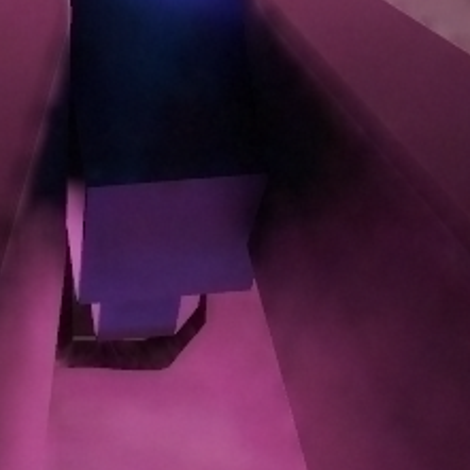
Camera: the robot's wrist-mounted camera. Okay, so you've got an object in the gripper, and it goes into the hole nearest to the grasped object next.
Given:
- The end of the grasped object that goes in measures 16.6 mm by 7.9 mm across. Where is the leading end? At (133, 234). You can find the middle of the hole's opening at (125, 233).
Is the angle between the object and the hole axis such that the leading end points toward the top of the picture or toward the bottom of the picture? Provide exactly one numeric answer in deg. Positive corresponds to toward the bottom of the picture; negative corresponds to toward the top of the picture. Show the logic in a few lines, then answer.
Leading end at (133, 234)
20 mm back along its center line: (150, 91)
If it were straight, that would be at (157, 229)
The difference has a component of 139.4 px toward the top of the picture
At about 15.35 px/mm, that's 139.4 / 15.35 = 9.1 mm
Its tail end leans asin(9.1 / 20) = 27° that way, so its leading end points toward the bottom of the picture
Final answer: +27
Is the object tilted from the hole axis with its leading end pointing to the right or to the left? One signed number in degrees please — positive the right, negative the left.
0
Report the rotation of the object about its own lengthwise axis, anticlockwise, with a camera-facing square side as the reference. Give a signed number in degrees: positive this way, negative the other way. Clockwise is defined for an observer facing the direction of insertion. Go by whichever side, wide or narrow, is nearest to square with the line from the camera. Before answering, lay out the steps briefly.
Across its leading end, its midline runs from (82, 238) to (183, 230)
Square to the camera, that would run from (82, 227) to (184, 242)
So it's rolled about 15° anticlockwise
Final answer: +15
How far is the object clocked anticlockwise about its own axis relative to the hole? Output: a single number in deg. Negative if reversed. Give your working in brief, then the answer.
Across its leading end, its midline runs from (82, 238) to (183, 230)
Matched to the hole, that would run from (81, 234) to (184, 234)
So it's rolled about 5° anticlockwise
Final answer: +5
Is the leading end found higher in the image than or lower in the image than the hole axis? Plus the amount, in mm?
0.4 mm lower
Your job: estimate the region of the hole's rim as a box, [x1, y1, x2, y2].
[69, 129, 182, 341]
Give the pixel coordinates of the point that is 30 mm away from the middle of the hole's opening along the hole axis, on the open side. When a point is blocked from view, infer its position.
(156, 225)
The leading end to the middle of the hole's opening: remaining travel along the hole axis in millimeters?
Unclear when looking along the axis: about 14 to 29 mm. A look from the side would help.
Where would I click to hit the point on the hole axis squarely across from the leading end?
(143, 229)
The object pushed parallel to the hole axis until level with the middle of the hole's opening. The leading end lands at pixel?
(116, 238)
